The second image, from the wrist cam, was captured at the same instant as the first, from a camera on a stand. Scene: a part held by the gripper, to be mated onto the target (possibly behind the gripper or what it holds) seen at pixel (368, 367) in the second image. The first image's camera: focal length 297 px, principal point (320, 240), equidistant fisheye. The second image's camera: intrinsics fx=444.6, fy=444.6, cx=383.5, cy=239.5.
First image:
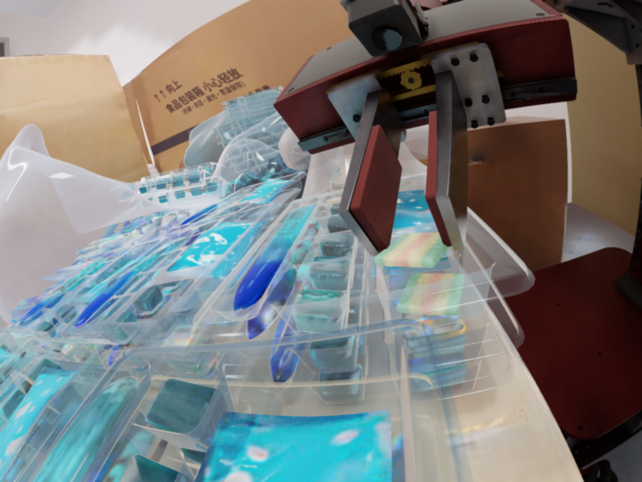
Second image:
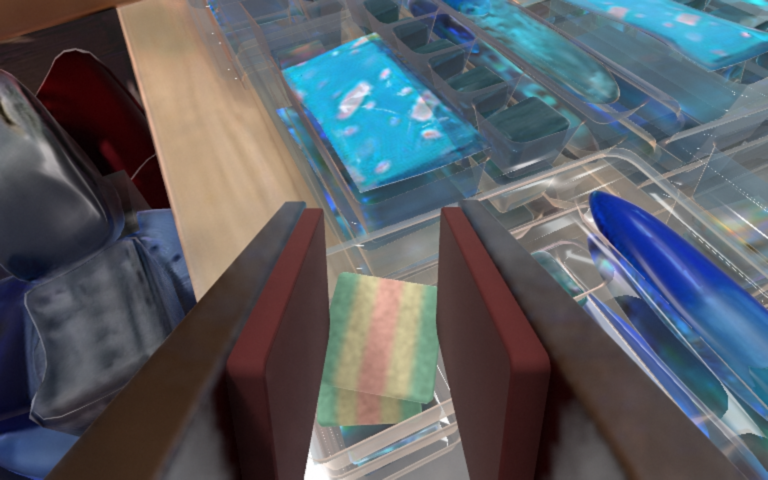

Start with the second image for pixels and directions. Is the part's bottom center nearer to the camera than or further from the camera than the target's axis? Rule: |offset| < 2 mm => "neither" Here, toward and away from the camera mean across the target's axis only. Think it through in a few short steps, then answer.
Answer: The second image: bottom at (382, 336), target at (368, 367)
The first image: bottom at (417, 252), target at (432, 289)
Let g be the gap along the axis, d the offset away from the second image's camera, and s the offset to the right in the second image
s ≈ 3.8 mm
In the second image it looks 4.9 mm out along the axis: 0.4 g + 0.92 d - 0.04 s = 4.9
In the first image it looks 12.3 mm out along the axis: 0.83 g - 0.56 d + 0.04 s = 12.3
Solving: g = 14.2 mm, d = -0.7 mm
So: neither

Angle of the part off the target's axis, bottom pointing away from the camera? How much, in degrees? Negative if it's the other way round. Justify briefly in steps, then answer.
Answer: If it were straight, the part would be seen about 27° from end-on
It's seen about 23° from end-on
Its top leans 27 - 23 = 4° nearer to the camera, so its bottom points further from the camera
So: +4

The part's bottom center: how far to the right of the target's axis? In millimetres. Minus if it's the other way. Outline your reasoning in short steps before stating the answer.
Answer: Bottom at (382, 336), target at (368, 367)
Gap along the axis ≈ 14.2 mm
Pushed straight on, it lands at (386, 367)
Its miss has a component of 18.2 px to the right
Scale that way ≈ 4.81 px/mm
Offset = 18.2 / 4.81 = 3.8 mm
So: +3.8

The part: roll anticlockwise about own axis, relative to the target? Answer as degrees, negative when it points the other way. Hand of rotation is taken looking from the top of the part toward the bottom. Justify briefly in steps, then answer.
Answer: Across its bottom, its midline runs from (327, 326) to (438, 345)
Matched to the target, that would run from (325, 337) to (438, 334)
So it's rolled about 12° clockwise
So: -12

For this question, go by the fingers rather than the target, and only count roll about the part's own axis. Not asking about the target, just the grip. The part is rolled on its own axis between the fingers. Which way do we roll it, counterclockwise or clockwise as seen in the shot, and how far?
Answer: Counterclockwise, 11°

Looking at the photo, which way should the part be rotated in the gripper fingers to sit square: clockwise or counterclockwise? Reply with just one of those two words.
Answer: counterclockwise
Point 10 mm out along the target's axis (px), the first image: (430, 264)
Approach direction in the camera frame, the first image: [0.25, 0.90, 0.36]
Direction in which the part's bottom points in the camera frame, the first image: [0.28, 0.92, 0.26]
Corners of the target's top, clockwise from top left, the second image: (321, 324), (415, 318), (422, 419), (314, 424)
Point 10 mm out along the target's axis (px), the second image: (363, 346)
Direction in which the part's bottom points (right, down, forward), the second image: [-0.01, 0.58, 0.82]
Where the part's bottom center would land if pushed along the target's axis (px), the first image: (421, 288)
